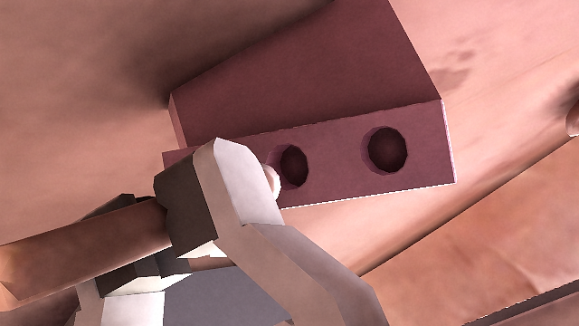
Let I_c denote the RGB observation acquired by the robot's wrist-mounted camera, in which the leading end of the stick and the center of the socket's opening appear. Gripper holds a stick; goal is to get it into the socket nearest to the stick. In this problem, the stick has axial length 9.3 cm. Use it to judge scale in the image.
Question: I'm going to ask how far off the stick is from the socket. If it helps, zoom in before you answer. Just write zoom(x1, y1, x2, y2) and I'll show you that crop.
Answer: zoom(210, 110, 340, 240)
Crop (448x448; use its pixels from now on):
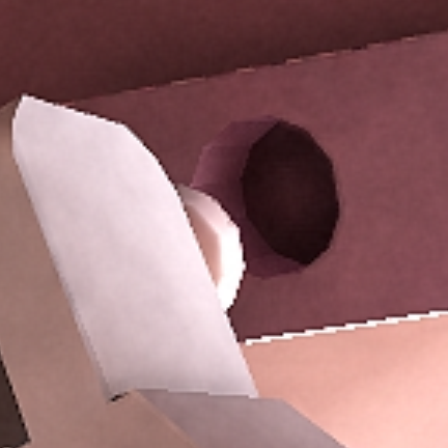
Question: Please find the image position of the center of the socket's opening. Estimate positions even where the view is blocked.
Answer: (265, 197)
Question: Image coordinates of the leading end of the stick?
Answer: (176, 259)
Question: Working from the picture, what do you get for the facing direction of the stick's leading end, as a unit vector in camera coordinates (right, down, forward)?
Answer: [0.34, -0.04, 0.94]
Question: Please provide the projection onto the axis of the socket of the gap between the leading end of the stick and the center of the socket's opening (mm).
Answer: 16.2 mm
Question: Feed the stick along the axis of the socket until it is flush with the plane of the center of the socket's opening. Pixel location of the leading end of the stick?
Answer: (237, 245)
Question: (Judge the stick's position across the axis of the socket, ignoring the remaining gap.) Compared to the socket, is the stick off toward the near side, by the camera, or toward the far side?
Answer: Toward the far side, 3.4 mm.
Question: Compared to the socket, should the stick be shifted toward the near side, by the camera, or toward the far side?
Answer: Toward the near side, 3.4 mm.
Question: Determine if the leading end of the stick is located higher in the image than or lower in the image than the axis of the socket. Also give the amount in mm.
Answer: Lower, 3.7 mm
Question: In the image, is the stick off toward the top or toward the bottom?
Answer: Bottom
